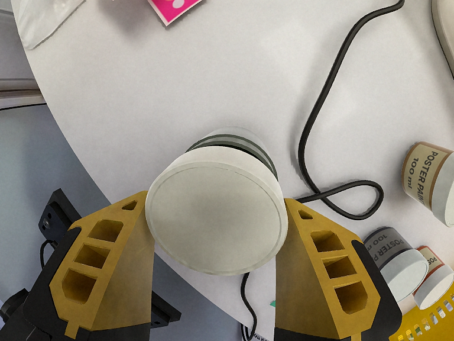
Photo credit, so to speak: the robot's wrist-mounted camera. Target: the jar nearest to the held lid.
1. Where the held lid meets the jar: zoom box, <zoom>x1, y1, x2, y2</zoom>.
<zoom>150, 90, 350, 290</zoom>
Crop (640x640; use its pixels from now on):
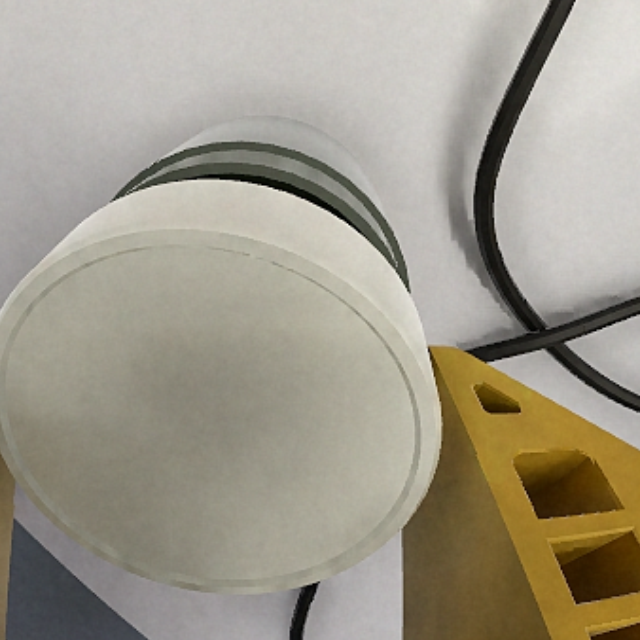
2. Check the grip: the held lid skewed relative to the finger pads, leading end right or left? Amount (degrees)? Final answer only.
right, 9°
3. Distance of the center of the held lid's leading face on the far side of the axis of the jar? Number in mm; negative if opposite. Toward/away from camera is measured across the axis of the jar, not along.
4.0
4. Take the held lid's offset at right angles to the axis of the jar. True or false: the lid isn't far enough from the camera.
False
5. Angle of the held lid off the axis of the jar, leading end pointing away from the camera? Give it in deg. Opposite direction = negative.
-5
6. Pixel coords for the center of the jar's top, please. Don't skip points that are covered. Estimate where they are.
(232, 340)
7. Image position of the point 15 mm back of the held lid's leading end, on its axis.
(198, 449)
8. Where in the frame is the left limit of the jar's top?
(63, 288)
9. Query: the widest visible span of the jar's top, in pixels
350 px
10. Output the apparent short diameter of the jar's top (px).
317 px
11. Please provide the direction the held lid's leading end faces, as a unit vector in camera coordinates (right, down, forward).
[0.13, -0.38, 0.92]
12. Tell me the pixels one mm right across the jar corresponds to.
7.4
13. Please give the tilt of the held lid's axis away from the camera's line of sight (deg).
34°
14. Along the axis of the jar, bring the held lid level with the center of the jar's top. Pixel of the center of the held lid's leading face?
(223, 365)
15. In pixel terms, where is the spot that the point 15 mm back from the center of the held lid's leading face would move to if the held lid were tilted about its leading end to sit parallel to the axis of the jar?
(201, 440)
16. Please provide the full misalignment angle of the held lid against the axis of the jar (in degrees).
5°
